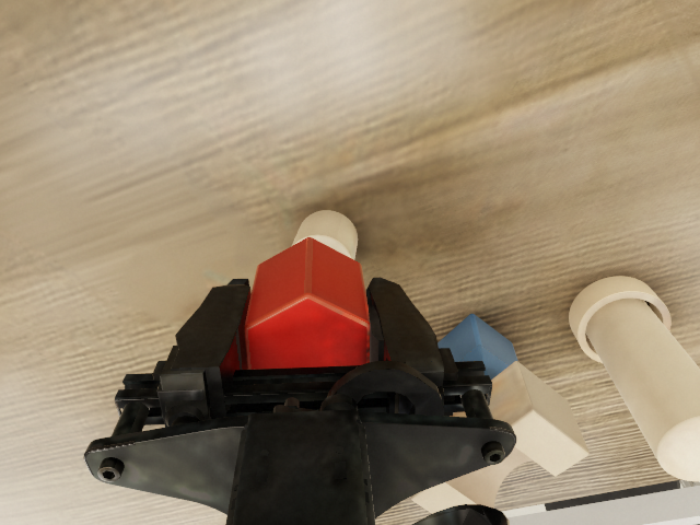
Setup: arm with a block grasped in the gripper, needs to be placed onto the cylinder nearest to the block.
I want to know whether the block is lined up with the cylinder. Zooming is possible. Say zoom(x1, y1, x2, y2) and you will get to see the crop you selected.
zoom(160, 210, 390, 440)
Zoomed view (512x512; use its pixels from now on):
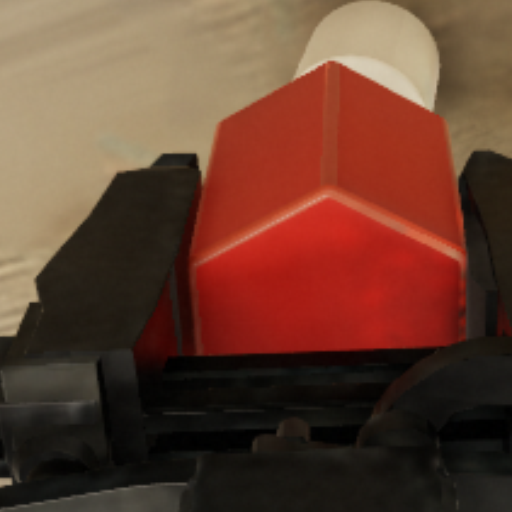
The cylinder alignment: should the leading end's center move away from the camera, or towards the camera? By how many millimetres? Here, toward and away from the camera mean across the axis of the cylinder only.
3.8 mm away
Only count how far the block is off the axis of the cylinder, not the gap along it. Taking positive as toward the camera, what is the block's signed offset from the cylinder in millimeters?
+3.8 mm
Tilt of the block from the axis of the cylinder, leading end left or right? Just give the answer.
Left
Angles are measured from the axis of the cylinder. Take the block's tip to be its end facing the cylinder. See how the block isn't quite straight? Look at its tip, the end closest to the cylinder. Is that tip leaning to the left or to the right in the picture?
Left
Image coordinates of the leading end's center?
(334, 176)
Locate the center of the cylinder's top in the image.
(354, 124)
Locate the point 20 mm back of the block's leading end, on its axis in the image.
(333, 244)
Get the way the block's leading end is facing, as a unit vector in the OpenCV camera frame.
[-0.06, -0.47, 0.88]
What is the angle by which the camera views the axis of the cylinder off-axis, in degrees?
28
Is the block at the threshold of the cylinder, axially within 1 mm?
No
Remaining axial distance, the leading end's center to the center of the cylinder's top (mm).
27.1 mm
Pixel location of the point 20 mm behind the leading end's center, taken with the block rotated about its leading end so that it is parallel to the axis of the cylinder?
(315, 240)
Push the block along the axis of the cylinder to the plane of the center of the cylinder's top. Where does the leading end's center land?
(356, 106)
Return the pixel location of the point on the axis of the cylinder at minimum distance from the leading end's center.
(333, 196)
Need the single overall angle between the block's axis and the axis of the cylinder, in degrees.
8
